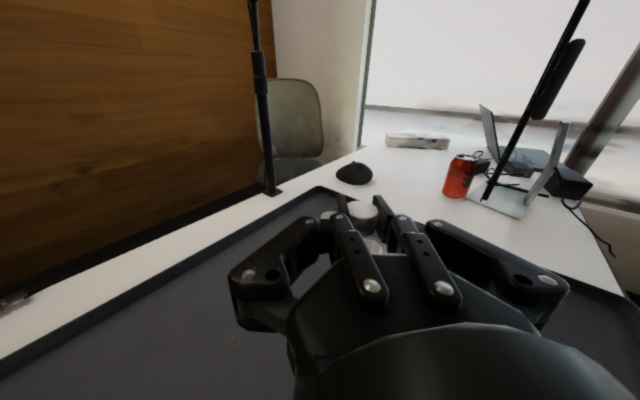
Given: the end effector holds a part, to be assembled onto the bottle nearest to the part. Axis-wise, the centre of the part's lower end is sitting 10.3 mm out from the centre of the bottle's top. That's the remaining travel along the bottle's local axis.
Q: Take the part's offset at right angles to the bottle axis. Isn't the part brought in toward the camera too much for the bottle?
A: No

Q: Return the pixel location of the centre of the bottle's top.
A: [368, 248]

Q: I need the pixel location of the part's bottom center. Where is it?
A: [358, 225]

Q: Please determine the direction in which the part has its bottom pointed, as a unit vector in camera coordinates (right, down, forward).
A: [-0.03, 0.86, 0.51]

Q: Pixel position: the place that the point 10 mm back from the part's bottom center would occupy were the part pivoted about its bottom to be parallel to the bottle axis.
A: [360, 215]

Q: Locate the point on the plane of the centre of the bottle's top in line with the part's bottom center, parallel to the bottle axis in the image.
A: [357, 235]

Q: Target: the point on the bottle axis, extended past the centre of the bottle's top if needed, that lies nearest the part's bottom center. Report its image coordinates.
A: [370, 237]
